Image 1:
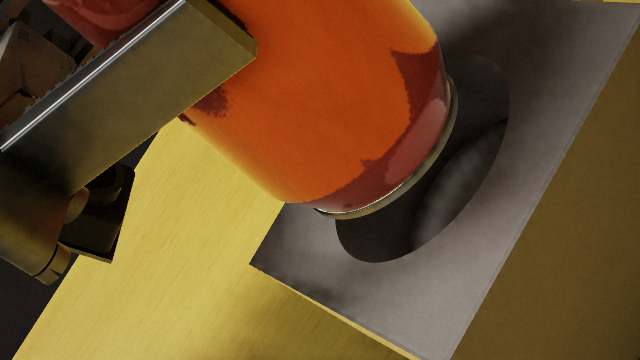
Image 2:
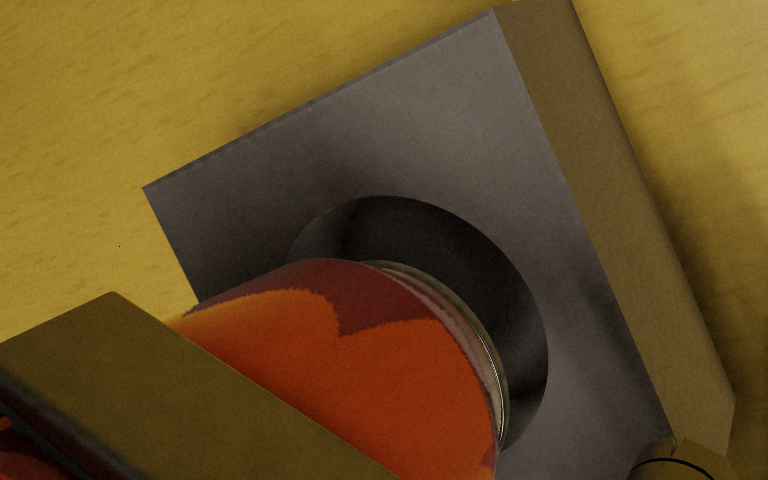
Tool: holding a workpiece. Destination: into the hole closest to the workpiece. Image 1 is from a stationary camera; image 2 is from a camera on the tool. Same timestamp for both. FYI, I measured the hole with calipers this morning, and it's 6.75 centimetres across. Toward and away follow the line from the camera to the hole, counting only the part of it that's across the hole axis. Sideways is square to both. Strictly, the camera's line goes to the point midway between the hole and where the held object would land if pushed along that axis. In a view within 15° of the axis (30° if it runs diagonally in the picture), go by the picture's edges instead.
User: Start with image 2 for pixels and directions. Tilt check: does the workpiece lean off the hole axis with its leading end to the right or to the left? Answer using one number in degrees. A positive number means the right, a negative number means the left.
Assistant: 8
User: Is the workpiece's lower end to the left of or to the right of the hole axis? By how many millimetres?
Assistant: 5.4 mm right
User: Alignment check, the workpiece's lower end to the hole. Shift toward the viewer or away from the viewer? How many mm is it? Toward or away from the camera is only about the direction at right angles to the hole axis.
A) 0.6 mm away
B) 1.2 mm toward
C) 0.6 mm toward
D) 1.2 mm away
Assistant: C
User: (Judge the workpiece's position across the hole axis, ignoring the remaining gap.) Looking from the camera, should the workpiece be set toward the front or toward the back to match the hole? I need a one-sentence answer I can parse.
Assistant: It should be set toward the front.
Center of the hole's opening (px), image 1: [417, 156]
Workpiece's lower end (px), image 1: [379, 141]
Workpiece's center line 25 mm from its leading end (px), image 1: [324, 87]
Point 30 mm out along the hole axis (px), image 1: [340, 100]
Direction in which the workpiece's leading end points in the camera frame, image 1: [0.62, 0.57, 0.54]
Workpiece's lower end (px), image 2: [399, 377]
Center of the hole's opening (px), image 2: [402, 338]
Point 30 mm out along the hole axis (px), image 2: [337, 403]
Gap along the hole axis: 10.0 mm
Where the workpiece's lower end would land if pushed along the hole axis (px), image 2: [418, 356]
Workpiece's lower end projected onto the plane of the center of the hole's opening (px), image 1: [404, 158]
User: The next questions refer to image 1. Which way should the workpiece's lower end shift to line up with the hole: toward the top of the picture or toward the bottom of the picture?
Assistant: Up
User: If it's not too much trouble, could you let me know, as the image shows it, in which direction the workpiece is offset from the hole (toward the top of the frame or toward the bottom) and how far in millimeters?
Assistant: Toward the bottom of the frame, 2.7 mm
